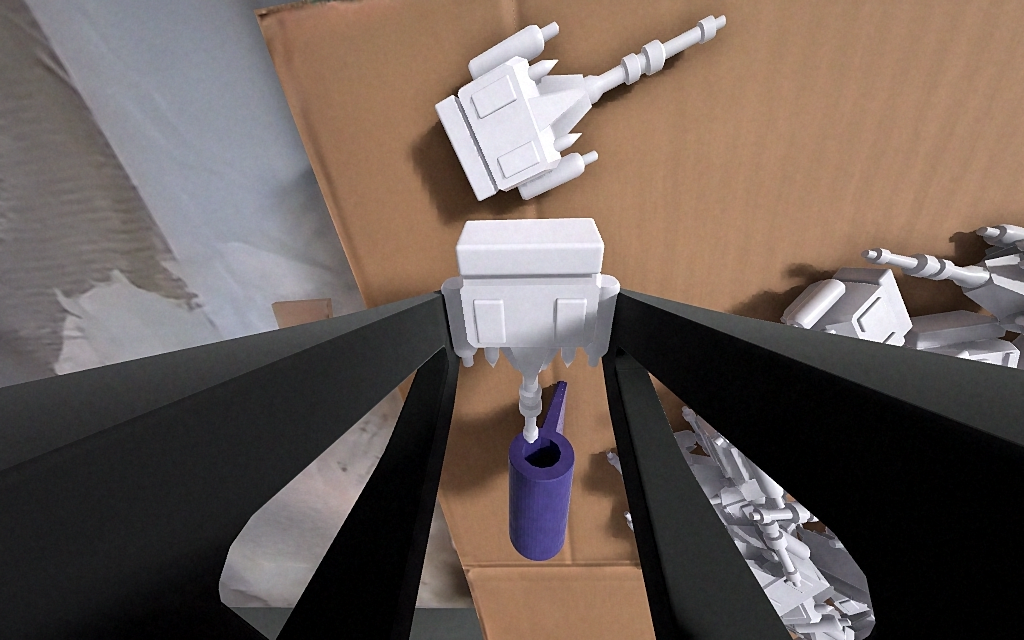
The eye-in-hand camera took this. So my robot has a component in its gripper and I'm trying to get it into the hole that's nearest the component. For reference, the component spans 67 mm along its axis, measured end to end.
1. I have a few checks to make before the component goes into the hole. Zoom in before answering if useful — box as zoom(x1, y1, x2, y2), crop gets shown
zoom(470, 320, 630, 480)
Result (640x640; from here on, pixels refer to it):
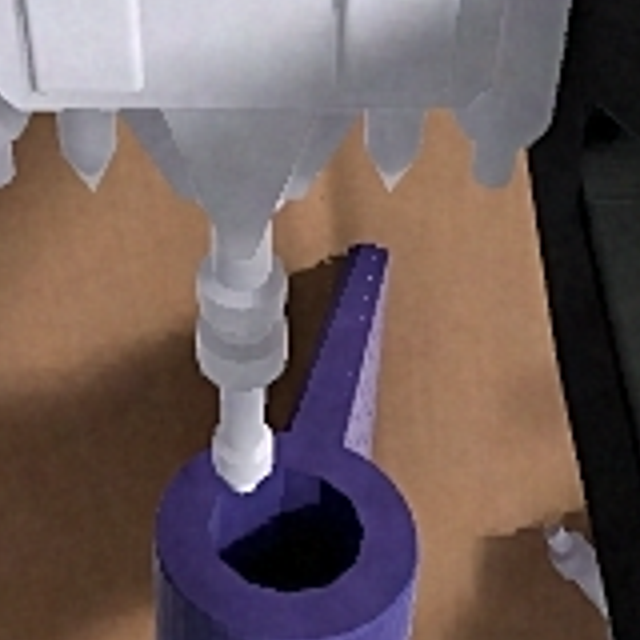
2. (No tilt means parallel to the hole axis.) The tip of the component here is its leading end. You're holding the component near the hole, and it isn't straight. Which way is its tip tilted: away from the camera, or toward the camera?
away
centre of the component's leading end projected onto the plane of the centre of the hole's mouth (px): (241, 521)
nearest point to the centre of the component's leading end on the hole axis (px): (288, 486)
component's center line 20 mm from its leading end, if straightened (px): (250, 265)
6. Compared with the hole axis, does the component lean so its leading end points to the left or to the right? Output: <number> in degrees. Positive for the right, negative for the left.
1
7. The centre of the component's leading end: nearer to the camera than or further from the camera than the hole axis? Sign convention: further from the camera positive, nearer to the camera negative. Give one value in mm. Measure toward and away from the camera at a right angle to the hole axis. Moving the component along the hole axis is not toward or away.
0
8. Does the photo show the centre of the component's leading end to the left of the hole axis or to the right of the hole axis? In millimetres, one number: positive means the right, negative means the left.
-3
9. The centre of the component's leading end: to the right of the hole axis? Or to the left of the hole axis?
left
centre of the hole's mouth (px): (286, 527)
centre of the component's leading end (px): (243, 479)
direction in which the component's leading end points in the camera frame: [0.04, 0.80, 0.60]
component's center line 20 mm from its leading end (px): (241, 300)
